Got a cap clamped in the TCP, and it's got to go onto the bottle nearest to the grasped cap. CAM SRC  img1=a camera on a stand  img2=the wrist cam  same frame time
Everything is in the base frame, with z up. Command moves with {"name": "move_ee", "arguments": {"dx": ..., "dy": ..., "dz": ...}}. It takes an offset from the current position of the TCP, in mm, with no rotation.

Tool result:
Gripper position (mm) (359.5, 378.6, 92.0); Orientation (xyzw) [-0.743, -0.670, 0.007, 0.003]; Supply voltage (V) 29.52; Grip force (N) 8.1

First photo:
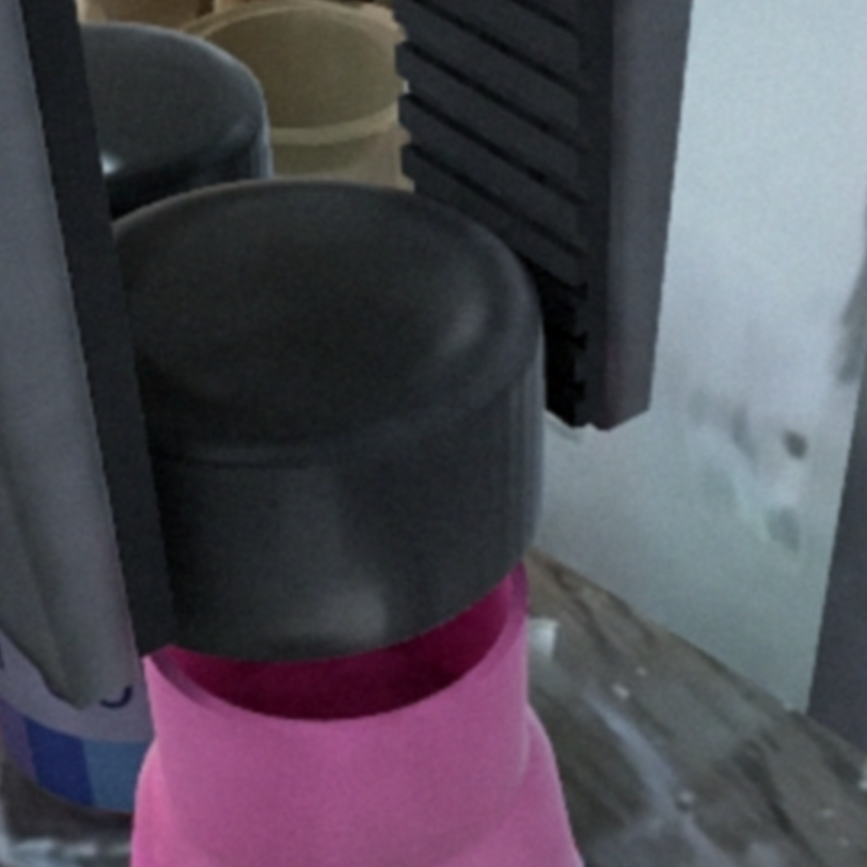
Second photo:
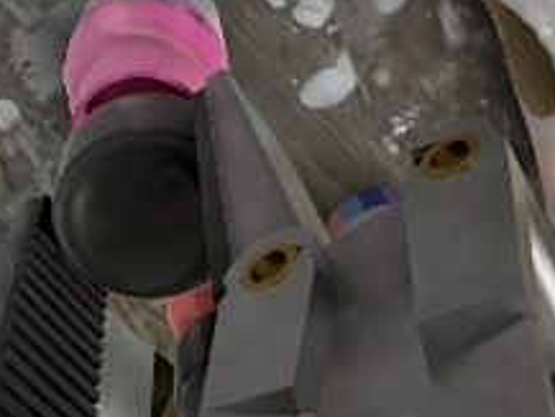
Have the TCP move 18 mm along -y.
{"name": "move_ee", "arguments": {"dx": 0.0, "dy": -18.0, "dz": 0.0}}
